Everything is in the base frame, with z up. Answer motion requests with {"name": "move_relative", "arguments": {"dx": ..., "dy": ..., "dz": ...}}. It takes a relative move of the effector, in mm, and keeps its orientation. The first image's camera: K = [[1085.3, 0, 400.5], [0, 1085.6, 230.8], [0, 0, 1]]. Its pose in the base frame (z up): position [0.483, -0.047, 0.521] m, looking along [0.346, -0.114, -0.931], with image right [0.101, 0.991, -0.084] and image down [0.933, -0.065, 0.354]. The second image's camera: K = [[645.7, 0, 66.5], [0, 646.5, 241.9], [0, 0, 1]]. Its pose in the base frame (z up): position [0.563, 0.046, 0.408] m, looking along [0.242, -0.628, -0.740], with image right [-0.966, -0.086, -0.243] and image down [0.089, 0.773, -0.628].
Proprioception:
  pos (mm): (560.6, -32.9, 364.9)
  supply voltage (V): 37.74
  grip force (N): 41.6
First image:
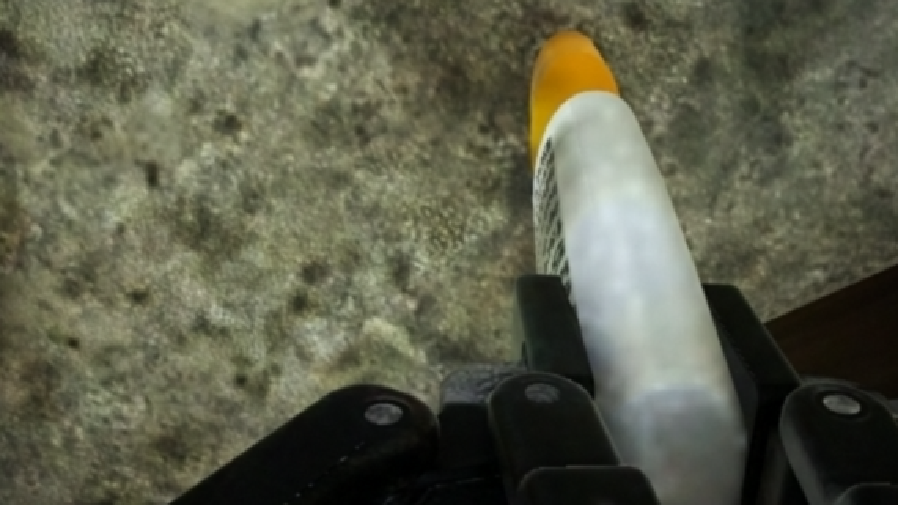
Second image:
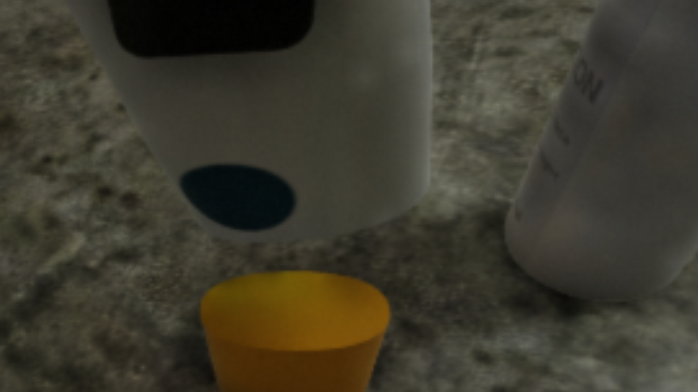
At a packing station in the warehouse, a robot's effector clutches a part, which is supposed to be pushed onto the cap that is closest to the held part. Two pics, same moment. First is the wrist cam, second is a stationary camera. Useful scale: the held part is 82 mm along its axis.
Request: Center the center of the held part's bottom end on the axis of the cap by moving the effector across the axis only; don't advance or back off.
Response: {"name": "move_relative", "arguments": {"dx": 1.6, "dy": 0.3, "dz": 0.0}}
